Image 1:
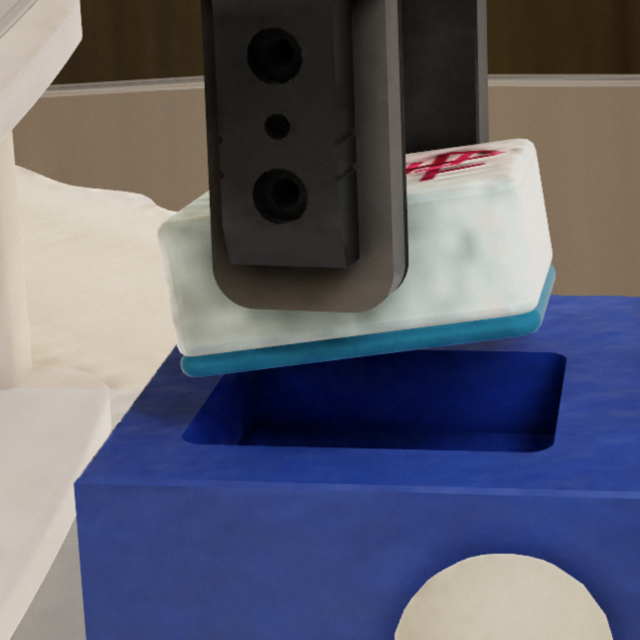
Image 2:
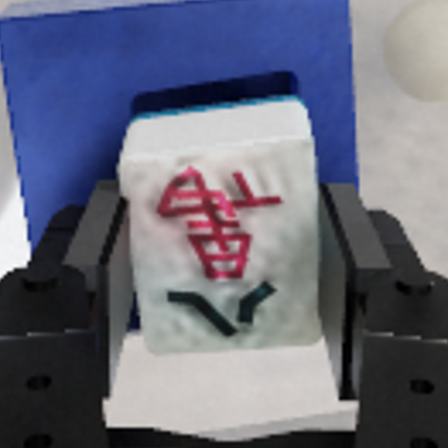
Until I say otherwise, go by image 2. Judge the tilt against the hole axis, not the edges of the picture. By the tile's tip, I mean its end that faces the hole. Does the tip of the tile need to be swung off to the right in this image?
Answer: No.
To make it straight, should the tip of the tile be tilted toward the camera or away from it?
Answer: The tip should be tilted 7° away from the camera.
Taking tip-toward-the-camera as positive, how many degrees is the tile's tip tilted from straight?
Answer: 7 degrees
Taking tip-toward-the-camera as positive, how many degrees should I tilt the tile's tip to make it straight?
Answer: -7 degrees
